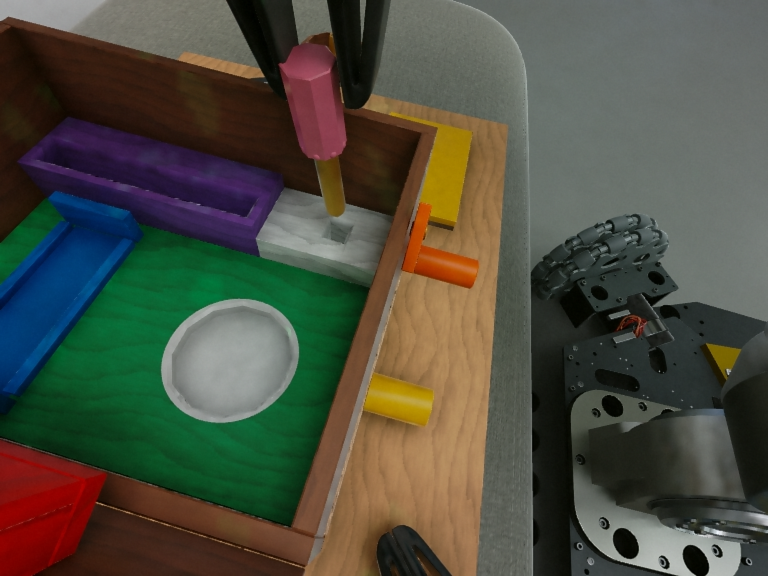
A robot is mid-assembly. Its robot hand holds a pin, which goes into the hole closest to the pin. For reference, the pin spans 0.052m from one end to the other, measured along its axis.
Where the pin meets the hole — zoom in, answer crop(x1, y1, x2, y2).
crop(270, 110, 430, 270)
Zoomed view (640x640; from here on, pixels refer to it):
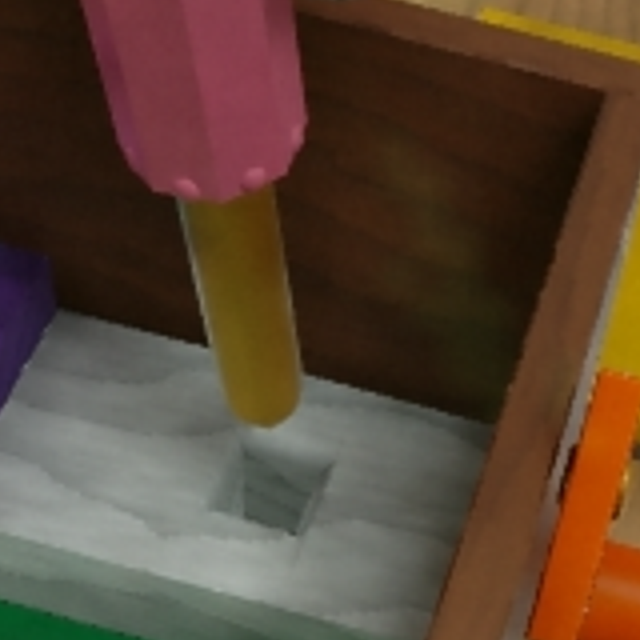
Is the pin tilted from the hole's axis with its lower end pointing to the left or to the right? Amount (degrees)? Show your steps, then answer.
Lower end at (267, 413)
30 mm back along its center line: (212, 127)
If it were straight, that would be at (271, 96)
The difference has a component of 58.1 px to the left
At about 15.86 px/mm, that's 58.1 / 15.86 = 3.7 mm
Its tail end leans asin(3.7 / 30) = 7° that way, so its lower end points to the right
So: right, 7 deg
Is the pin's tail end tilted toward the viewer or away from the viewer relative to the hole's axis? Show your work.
If it were straight, the pin would be seen about 42° from end-on
It's seen about 37° from end-on
Its tail end leans 42 - 37 = 5° toward the viewer, so its lower end points away from the viewer
So: toward
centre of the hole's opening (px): (269, 482)
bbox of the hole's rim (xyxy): [206, 434, 330, 532]
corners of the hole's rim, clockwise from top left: (237, 434), (330, 459), (301, 532), (206, 506)
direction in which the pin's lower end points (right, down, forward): [0.01, 0.44, 0.90]
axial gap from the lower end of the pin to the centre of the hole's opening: 8.9 mm
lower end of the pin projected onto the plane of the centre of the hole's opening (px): (266, 484)
